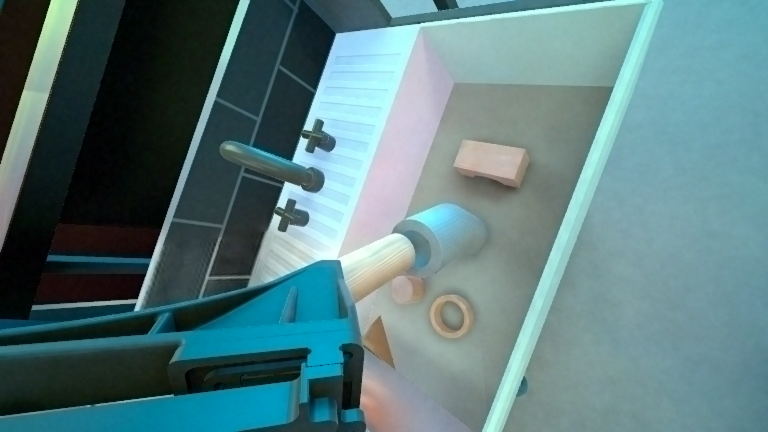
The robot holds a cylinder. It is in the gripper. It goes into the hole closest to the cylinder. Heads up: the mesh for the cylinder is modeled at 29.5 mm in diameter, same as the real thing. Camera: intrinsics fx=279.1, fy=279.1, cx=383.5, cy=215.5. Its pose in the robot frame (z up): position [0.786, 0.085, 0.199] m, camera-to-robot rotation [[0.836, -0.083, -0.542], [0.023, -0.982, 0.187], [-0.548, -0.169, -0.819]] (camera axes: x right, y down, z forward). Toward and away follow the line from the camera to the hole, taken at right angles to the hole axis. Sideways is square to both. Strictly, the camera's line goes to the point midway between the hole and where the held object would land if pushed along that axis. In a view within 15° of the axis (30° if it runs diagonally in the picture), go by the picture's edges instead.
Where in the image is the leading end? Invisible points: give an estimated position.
(399, 251)

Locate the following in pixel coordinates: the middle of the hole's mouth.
(414, 249)

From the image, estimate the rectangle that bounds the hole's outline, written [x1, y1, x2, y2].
[398, 230, 431, 267]

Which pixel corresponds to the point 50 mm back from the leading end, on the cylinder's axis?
(355, 275)

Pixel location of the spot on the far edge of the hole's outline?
(401, 255)

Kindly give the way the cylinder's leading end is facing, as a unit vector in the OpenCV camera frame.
[0.61, -0.22, 0.76]

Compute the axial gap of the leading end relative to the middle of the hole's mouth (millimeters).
6.6 mm

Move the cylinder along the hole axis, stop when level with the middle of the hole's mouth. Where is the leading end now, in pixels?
(404, 248)

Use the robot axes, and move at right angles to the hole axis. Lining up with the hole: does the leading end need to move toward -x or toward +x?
+x

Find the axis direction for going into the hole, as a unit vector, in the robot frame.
[0.16, 0.38, -0.91]

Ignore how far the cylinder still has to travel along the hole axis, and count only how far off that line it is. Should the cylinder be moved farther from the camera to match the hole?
No

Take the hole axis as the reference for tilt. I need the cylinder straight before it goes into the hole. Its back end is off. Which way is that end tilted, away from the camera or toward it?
Toward the camera.

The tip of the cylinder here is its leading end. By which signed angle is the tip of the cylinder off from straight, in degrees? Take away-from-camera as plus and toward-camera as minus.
+2°

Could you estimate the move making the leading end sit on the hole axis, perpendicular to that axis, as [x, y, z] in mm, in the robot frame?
[9.8, -0.4, 1.6]

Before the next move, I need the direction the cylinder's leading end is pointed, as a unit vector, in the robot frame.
[0.12, 0.37, -0.92]
